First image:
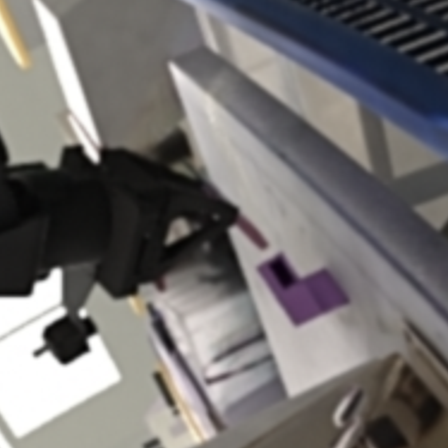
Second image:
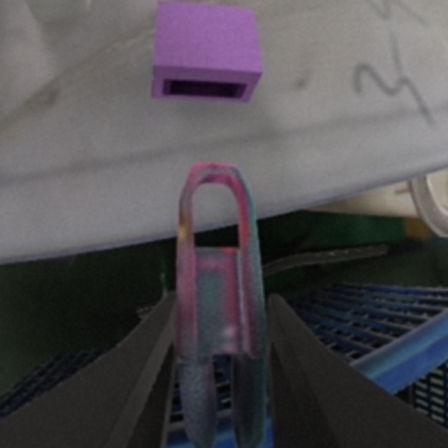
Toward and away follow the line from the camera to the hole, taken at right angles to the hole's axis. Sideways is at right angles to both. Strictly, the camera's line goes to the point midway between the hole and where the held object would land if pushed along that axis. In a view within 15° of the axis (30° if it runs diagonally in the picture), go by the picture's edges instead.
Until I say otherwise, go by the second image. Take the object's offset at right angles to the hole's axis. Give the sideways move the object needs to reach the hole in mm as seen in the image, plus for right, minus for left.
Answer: -2.3 mm
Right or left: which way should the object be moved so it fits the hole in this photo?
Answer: left
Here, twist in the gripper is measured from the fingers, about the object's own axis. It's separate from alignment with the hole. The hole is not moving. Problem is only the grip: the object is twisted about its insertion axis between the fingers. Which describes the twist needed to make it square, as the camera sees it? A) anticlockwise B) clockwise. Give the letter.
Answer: A
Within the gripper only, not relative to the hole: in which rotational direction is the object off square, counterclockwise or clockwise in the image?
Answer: Clockwise
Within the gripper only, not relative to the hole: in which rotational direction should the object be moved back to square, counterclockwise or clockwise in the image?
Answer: Counterclockwise
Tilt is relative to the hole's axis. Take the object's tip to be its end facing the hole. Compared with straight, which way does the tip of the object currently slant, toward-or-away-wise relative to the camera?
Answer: Away from the camera
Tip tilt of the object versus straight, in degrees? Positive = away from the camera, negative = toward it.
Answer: +8°
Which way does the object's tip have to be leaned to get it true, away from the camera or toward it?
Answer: Toward
